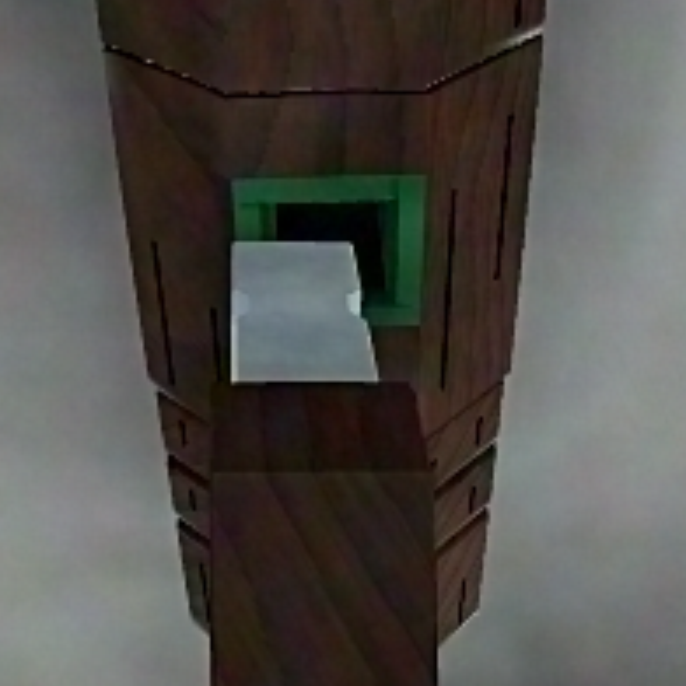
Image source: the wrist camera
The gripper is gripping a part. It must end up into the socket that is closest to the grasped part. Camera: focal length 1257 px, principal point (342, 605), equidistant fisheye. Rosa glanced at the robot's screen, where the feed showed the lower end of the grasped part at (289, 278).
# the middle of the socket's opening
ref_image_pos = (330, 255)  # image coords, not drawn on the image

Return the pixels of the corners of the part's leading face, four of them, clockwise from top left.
(241, 235), (339, 235), (334, 320), (240, 319)
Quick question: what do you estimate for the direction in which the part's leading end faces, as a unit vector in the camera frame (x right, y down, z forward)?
[-0.08, -0.68, 0.73]
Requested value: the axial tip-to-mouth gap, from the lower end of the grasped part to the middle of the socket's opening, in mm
10
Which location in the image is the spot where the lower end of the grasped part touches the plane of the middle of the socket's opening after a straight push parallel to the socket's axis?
(288, 224)
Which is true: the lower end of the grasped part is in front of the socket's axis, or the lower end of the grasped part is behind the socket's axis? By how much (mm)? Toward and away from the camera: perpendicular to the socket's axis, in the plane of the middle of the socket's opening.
4 mm in front
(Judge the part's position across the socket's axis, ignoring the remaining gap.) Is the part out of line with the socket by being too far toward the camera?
Yes
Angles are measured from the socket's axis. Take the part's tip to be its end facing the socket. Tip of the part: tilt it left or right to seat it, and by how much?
Right by 2°
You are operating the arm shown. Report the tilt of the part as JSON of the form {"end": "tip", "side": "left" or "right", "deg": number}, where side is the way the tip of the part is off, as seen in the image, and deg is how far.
{"end": "tip", "side": "left", "deg": 2}
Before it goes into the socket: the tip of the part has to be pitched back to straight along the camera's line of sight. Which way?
Toward the lens
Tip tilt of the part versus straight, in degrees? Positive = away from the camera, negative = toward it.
+8°
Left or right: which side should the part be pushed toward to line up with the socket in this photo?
right
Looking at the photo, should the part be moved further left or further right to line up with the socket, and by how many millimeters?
Further right, 5 mm
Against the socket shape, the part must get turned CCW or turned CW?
CCW
